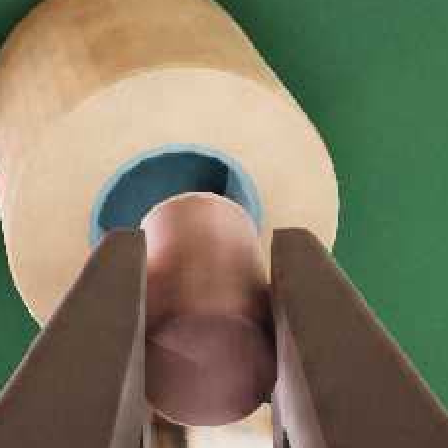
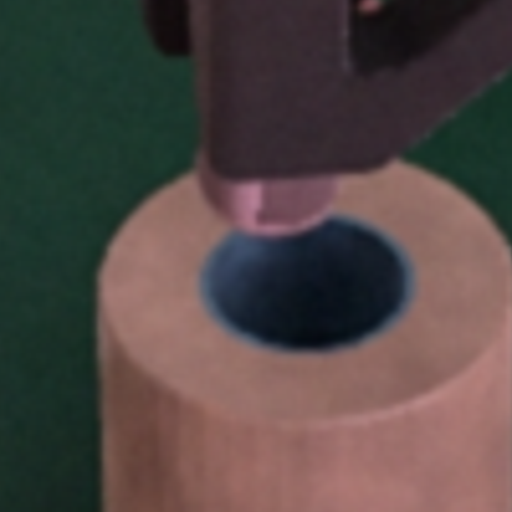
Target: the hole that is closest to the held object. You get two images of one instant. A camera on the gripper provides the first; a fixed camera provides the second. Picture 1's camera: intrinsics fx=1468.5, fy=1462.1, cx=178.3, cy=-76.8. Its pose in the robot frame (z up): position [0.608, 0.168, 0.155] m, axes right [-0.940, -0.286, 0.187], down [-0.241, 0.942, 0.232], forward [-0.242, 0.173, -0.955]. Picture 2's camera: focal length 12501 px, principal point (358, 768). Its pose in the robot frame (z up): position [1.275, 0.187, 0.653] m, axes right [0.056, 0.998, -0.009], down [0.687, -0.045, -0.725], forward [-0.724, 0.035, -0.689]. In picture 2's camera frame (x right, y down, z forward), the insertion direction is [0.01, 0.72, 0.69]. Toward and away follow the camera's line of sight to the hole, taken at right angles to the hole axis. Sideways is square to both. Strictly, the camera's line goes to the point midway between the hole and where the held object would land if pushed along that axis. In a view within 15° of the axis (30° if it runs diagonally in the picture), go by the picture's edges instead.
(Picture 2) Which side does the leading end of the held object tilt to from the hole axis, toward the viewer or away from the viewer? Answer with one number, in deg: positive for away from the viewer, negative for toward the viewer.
8
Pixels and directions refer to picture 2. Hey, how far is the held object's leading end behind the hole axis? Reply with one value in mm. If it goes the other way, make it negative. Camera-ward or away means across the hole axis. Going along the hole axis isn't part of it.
-1
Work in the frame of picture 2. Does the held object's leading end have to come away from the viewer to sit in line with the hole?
yes
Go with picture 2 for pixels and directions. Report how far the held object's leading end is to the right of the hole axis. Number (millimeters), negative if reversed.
-3
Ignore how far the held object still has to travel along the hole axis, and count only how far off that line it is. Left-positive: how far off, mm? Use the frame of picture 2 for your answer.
3 mm
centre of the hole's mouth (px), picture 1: (176, 225)
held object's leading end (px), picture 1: (196, 244)
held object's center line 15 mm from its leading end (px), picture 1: (205, 339)
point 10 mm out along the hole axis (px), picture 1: (198, 275)
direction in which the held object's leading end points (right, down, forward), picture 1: [-0.03, -0.27, 0.96]
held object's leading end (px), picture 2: (267, 187)
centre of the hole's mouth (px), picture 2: (307, 282)
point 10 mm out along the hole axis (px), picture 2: (306, 181)
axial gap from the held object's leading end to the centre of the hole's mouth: 11 mm
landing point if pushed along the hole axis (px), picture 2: (269, 294)
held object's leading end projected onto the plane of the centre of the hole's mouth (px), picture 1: (174, 194)
